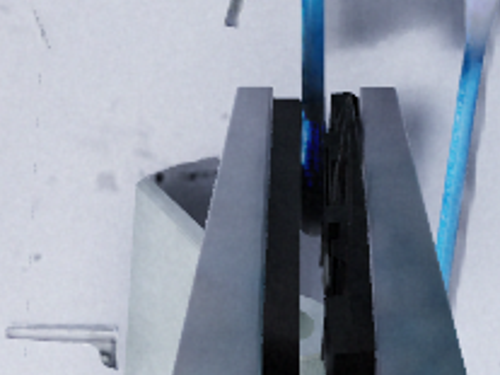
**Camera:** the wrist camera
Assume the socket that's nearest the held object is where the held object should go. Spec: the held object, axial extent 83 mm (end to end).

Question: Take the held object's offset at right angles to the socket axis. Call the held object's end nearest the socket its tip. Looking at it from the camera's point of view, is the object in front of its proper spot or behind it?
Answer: behind

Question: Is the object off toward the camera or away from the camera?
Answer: away from the camera

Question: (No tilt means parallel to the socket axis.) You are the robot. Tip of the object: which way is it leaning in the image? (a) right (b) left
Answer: a

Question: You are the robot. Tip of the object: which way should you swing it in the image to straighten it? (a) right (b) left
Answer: b

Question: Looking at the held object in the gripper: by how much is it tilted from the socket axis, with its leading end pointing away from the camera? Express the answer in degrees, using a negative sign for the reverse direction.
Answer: -2

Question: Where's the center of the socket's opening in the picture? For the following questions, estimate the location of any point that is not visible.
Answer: [287, 323]

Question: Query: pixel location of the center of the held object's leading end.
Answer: [314, 233]

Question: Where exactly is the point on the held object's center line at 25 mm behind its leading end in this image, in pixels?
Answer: [314, 25]

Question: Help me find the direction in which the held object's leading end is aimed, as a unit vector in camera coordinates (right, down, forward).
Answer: [0.04, 0.88, 0.47]

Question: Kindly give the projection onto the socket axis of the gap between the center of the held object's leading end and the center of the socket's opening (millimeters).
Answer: 11.4 mm

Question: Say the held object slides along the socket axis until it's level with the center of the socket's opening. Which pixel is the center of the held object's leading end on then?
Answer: [304, 316]

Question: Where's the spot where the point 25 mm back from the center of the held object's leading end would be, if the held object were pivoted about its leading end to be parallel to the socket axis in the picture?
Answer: [341, 31]
